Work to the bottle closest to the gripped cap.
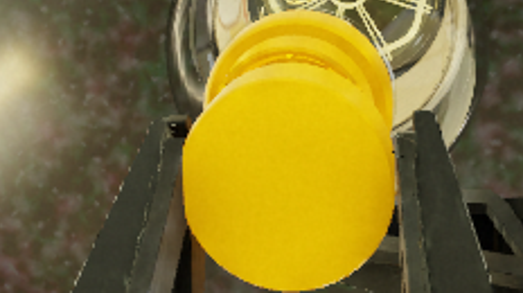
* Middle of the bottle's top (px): [289, 126]
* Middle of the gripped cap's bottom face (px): [292, 162]
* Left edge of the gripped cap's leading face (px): [193, 157]
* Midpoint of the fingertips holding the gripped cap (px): [293, 141]
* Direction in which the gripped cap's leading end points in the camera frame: [0.18, -0.04, 0.98]

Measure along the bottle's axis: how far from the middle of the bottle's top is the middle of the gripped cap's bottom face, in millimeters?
Hard to tell from nearly end-on: roughly 0 to 11 mm. A side view would help.
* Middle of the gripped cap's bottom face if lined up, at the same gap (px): [284, 139]
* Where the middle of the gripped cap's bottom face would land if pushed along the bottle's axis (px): [297, 148]

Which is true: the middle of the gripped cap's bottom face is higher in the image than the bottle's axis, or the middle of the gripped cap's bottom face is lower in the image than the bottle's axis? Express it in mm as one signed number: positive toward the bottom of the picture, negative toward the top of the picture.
3.3

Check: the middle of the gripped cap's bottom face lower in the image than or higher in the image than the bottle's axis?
Lower

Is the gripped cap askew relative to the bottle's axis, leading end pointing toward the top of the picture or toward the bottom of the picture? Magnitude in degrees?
Down, 1.0°

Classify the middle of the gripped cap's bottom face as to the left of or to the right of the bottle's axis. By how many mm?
Right, 1.2 mm

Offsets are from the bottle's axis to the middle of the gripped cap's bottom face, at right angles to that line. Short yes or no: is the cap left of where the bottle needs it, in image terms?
No
